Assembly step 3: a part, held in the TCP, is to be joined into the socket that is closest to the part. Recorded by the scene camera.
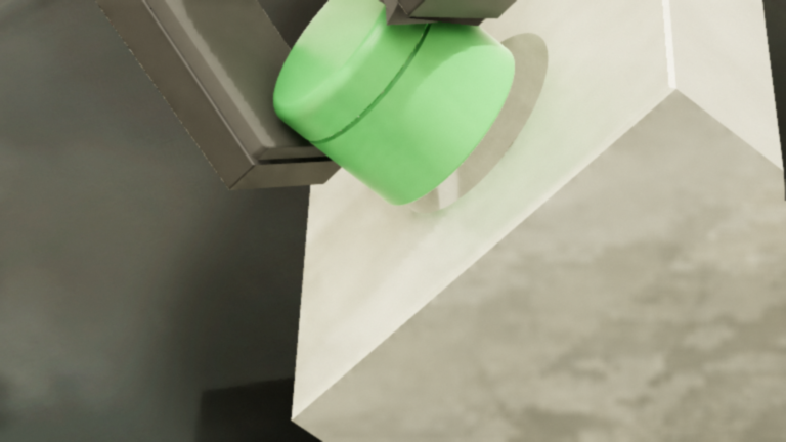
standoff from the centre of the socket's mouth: 3.1 mm
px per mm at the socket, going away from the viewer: 2.4
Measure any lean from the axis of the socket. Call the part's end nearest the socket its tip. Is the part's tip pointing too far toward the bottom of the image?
Yes
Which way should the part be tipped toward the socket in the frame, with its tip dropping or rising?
rising
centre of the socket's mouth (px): (474, 122)
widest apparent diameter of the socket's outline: 215 px
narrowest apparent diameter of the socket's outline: 83 px
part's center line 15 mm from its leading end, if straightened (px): (380, 77)
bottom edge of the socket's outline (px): (411, 209)
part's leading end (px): (449, 127)
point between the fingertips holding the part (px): (375, 86)
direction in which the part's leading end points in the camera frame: [0.74, 0.58, 0.35]
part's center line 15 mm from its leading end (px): (381, 73)
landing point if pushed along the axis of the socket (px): (463, 137)
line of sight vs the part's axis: 69.9 degrees
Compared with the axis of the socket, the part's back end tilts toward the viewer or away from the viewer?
away
